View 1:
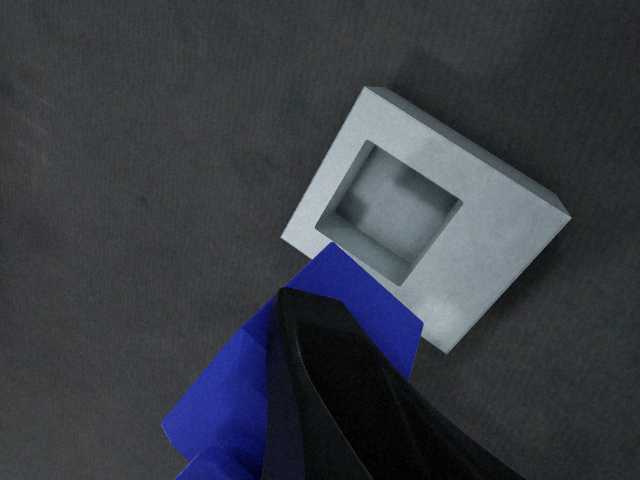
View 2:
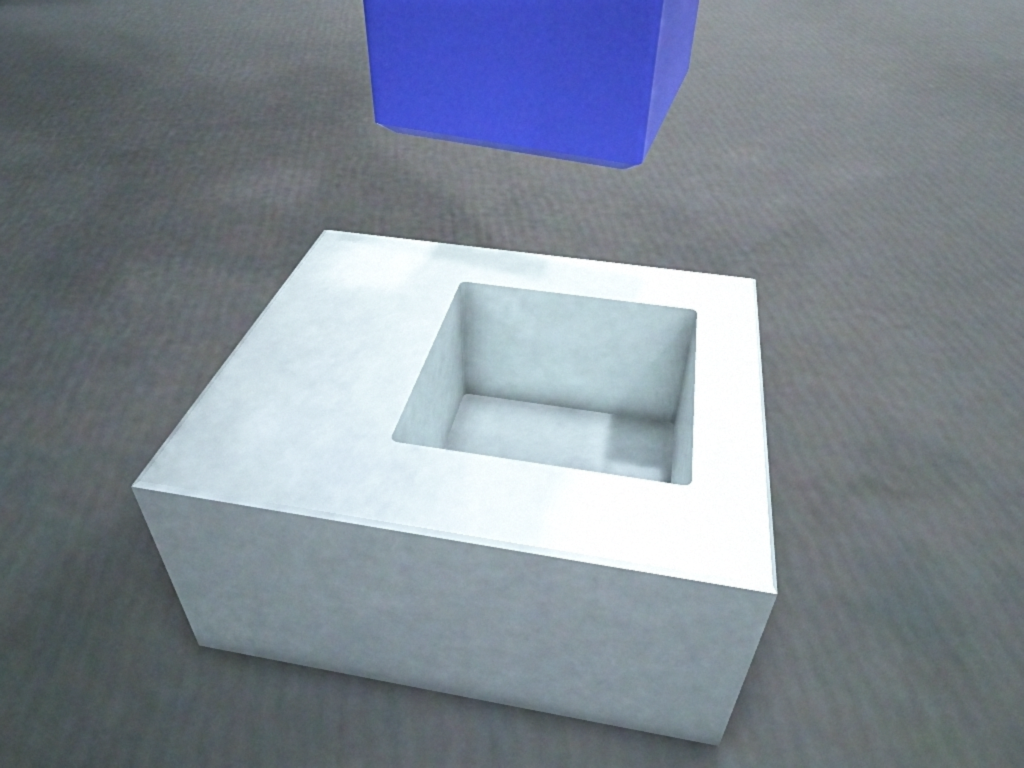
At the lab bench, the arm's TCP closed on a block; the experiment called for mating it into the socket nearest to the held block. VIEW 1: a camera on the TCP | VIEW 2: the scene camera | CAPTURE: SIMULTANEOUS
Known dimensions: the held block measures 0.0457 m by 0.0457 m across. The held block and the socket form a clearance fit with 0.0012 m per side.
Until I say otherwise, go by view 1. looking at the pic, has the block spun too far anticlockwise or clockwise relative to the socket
clockwise

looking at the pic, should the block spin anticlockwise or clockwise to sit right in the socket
anticlockwise

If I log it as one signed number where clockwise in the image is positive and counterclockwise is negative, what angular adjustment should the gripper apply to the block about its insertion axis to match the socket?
-8°

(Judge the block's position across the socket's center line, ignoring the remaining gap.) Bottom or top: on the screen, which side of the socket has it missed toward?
bottom

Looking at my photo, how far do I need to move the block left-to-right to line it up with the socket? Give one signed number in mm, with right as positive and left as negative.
+8 mm

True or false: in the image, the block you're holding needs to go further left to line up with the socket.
False
